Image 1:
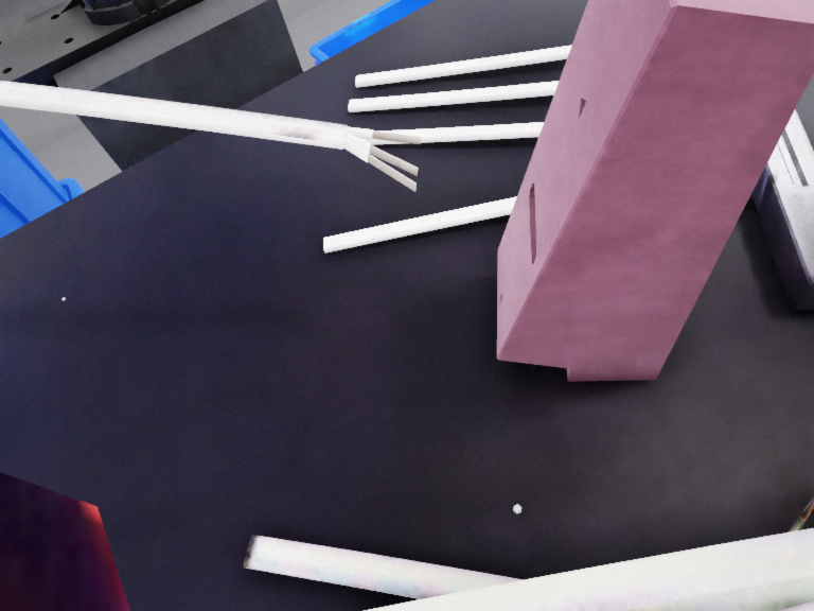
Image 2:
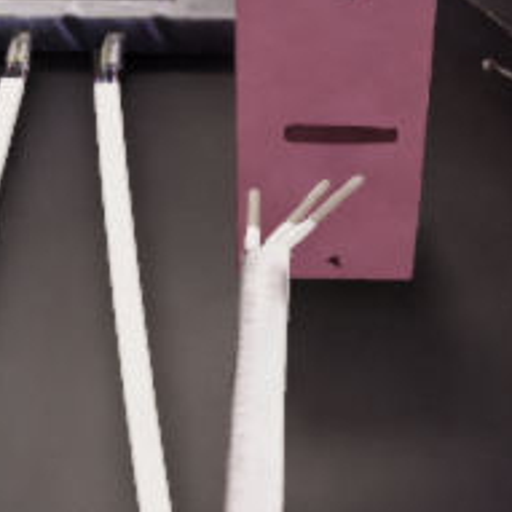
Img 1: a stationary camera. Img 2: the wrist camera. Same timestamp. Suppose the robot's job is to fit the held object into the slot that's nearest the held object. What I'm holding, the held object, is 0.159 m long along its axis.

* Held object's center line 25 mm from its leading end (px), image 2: (308, 264)
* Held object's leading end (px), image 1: (418, 163)
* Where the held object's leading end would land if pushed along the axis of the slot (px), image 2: (306, 104)
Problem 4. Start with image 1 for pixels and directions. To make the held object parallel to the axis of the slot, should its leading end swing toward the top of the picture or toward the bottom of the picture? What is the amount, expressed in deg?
1° down
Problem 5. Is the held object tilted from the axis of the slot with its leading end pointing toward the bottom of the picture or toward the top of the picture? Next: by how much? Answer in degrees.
1° up
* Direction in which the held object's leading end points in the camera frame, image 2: [0.00, -0.52, 0.85]
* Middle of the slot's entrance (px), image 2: (341, 134)
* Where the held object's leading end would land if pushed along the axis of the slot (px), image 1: (540, 178)
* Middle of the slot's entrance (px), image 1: (532, 222)
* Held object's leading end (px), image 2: (306, 186)
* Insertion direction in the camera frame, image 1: [0.99, 0.12, 0.02]
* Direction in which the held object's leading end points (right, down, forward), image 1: [0.99, 0.11, 0.02]
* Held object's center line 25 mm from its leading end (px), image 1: (319, 151)
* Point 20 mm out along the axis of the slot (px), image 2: (343, 186)
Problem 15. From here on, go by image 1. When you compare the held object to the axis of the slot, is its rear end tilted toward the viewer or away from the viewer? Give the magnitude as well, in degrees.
1° toward
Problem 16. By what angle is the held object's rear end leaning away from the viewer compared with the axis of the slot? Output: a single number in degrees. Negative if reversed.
-1
